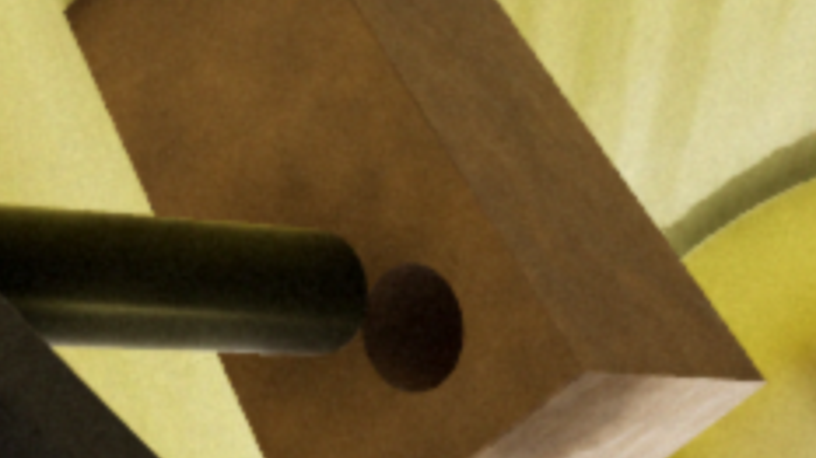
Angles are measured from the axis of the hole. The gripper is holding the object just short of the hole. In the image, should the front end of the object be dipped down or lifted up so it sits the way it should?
down
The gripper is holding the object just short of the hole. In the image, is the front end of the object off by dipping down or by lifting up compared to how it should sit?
up
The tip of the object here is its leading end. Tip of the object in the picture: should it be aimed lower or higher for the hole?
lower
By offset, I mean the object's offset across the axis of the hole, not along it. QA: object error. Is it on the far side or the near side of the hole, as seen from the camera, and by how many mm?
Far side, 4.2 mm
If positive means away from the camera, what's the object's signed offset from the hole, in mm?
+4.2 mm
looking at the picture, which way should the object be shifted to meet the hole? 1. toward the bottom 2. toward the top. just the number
1
